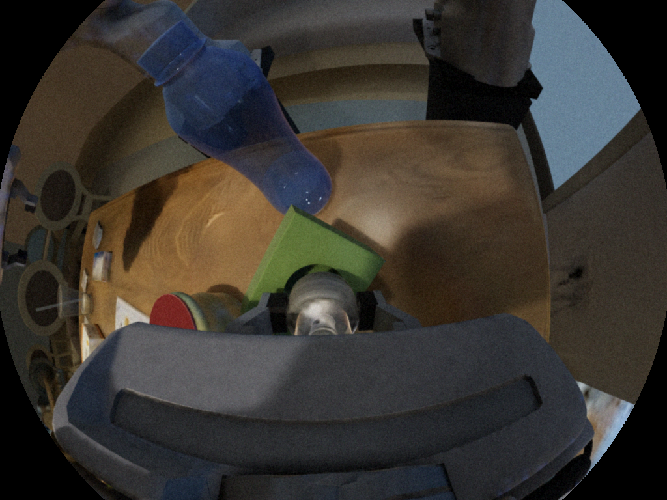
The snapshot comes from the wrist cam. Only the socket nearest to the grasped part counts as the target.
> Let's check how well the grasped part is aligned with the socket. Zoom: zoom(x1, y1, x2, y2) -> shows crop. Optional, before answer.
zoom(270, 230, 390, 350)
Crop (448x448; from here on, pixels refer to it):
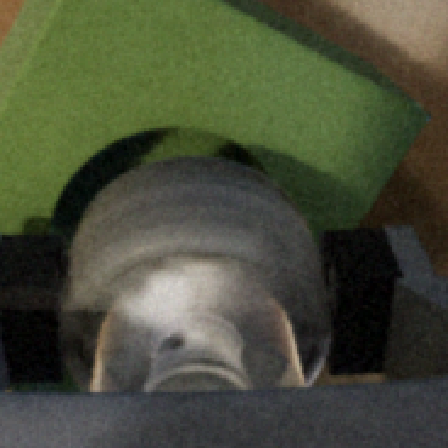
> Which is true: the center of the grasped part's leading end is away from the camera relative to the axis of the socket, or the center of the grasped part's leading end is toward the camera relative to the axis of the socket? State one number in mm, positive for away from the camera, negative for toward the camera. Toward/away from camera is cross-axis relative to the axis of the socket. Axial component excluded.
-2
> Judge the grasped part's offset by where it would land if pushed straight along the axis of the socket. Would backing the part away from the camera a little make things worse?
No
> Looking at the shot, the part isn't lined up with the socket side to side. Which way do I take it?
Left
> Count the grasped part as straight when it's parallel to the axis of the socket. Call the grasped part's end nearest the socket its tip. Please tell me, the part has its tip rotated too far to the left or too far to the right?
Too far to the right.
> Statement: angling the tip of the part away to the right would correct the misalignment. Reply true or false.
false
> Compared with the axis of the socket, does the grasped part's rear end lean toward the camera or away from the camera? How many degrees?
4 degrees toward
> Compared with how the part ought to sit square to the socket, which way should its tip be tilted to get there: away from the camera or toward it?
Toward it
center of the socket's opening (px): (167, 234)
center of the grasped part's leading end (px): (192, 260)
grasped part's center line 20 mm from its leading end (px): (195, 334)
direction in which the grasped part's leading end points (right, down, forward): [-0.06, -0.35, 0.93]
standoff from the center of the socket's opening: 13 mm
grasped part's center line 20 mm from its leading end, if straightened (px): (222, 332)
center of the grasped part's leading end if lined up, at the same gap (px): (182, 273)
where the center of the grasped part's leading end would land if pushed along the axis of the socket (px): (177, 222)
